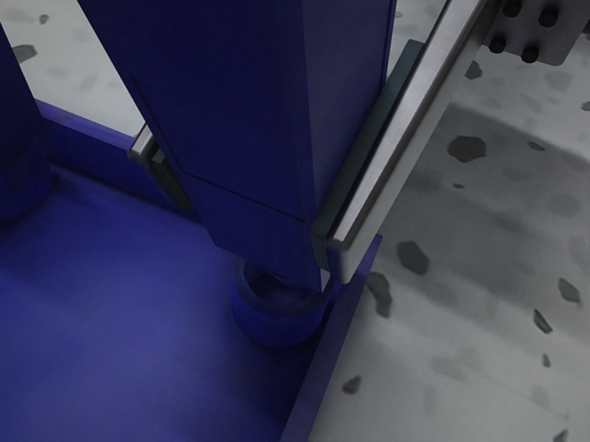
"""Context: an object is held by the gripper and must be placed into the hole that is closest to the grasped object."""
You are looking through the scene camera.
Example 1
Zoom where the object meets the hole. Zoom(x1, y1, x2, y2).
zoom(130, 0, 460, 330)
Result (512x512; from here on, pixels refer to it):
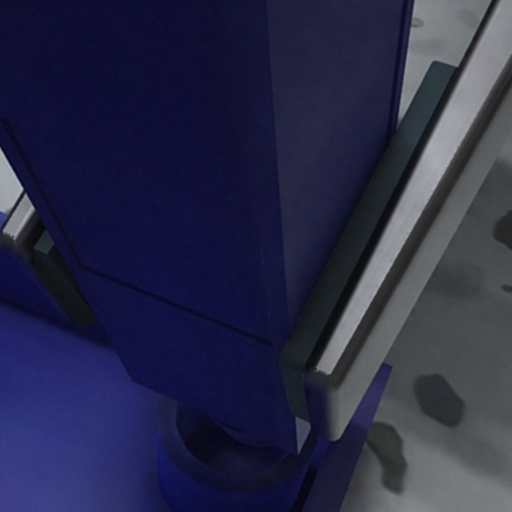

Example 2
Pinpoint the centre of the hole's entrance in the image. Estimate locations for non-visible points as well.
[238, 415]

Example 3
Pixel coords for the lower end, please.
[263, 397]

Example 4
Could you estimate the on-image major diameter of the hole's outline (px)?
126

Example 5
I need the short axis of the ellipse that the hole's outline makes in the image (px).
110

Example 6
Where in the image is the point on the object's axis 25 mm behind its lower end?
[254, 341]

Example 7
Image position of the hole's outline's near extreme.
[226, 473]

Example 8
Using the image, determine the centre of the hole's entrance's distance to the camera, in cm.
15.0 cm

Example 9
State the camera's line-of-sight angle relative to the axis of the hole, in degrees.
29

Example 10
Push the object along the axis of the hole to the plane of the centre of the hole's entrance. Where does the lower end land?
[261, 407]

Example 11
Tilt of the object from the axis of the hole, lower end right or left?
Right

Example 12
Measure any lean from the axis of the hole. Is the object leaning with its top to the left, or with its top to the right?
Top to the left

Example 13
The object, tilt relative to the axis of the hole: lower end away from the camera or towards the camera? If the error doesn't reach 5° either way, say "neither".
Away

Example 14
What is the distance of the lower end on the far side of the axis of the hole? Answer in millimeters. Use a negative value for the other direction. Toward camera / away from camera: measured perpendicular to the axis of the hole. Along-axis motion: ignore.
2.8

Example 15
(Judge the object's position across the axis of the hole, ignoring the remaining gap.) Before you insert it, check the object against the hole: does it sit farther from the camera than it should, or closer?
Farther

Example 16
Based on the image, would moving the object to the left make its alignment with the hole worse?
No
